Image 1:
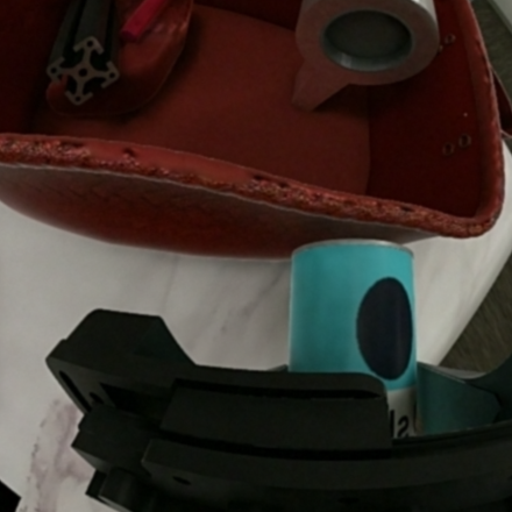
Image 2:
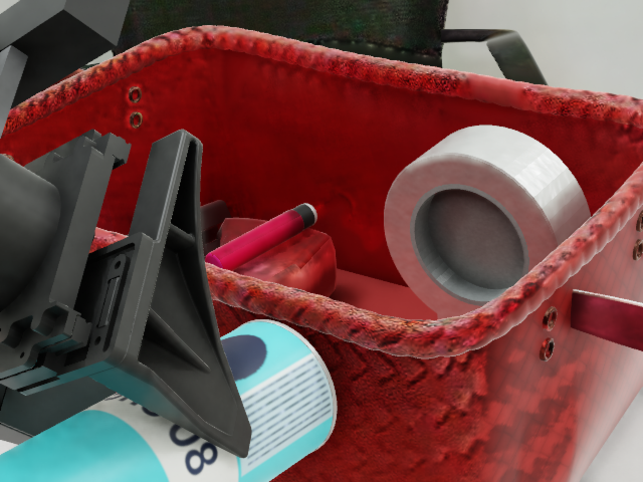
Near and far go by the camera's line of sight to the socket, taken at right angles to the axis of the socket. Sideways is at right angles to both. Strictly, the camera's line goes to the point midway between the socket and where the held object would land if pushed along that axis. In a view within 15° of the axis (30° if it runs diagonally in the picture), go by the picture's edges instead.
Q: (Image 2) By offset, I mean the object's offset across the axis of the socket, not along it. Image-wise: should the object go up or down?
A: Down

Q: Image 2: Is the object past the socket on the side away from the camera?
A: Yes

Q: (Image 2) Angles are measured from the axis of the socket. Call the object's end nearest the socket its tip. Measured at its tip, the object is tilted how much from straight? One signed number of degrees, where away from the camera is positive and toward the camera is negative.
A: +6°

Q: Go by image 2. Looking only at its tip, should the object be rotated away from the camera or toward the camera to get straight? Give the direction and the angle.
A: Toward the camera, 6°

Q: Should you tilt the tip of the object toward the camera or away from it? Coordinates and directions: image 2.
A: toward

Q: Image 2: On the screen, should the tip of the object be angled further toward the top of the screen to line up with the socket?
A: Yes

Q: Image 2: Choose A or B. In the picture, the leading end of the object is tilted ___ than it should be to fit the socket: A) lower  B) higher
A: A

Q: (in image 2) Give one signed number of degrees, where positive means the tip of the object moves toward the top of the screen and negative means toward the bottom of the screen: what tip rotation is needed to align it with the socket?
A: 7
